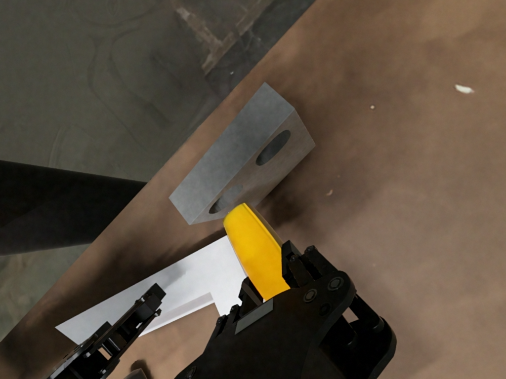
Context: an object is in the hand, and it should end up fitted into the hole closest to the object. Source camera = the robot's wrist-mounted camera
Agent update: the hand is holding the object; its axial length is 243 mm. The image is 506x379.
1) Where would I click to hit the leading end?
(234, 210)
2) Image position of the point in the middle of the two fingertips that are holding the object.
(272, 268)
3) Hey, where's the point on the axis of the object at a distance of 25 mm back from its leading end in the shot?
(252, 237)
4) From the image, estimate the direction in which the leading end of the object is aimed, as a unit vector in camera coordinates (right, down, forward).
[-0.53, -0.74, 0.41]
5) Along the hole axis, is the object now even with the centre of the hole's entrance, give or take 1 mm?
no
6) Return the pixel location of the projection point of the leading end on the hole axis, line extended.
(234, 208)
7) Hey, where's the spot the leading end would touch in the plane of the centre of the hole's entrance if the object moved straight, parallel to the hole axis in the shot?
(227, 201)
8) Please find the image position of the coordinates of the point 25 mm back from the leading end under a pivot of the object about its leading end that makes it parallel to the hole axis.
(255, 235)
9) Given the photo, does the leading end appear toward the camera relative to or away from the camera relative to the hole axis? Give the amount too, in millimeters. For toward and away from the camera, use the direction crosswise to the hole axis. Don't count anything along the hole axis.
Can't tell exactly from this view: probably between 2.0 mm toward and 9.0 mm away. A closer look or another angle would help.
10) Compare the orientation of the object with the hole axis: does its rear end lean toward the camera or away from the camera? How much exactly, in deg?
8° toward
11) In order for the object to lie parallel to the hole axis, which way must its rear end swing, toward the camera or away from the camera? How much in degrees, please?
8° away
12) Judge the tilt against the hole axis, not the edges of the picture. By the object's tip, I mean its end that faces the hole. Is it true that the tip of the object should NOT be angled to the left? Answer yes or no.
no
